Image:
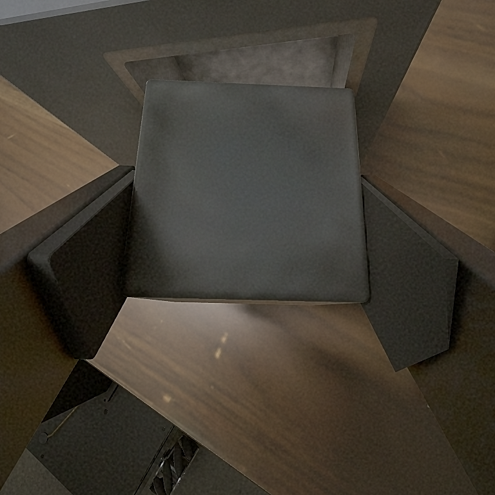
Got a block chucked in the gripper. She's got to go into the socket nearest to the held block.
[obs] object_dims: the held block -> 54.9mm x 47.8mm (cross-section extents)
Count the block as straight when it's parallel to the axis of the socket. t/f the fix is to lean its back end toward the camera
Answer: false
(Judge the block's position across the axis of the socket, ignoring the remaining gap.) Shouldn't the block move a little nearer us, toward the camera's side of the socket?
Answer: Yes
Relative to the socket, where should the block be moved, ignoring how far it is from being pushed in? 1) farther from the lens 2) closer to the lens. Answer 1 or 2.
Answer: 2
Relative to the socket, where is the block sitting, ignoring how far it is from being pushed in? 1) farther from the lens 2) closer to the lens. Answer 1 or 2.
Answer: 1
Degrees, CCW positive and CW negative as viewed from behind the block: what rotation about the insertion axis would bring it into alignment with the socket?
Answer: 12°
